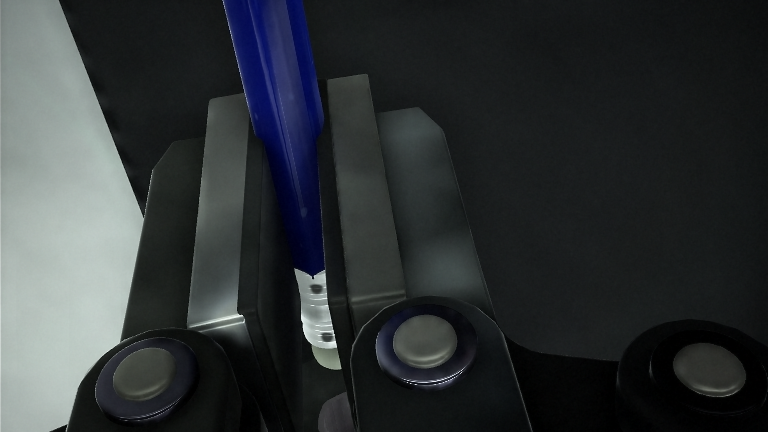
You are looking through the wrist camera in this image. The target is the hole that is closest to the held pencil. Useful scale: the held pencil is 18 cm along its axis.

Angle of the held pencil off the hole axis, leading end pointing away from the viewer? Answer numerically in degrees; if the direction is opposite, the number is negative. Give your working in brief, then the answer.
Leading end at (339, 360)
30 mm back along its center line: (297, 162)
If it were straight, that would be at (296, 150)
The difference has a component of 10.8 px toward the viewer
At about 4.19 px/mm, that's 10.8 / 4.19 = 2.6 mm
Its rear end leans asin(2.6 / 30) = 5° that way, so its leading end points away from the viewer
So: 5
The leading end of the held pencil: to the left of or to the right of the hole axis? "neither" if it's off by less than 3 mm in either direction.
neither
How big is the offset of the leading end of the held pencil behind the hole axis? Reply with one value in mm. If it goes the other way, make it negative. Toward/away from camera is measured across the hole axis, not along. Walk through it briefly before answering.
Leading end at (339, 360), hole at (355, 415)
Gap along the axis ≈ 6.5 mm
Pushed straight in, it lands at (347, 398)
Its miss has a component of 17.6 px away from the viewer
Scale that way ≈ 5.4 px/mm
Offset = 17.6 / 5.4 = 3.3 mm
So: 3.3
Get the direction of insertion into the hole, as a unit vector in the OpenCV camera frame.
[0.13, 0.84, 0.52]
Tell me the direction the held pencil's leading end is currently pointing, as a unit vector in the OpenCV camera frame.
[0.12, 0.80, 0.59]
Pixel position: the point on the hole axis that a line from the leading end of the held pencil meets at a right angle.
(347, 376)
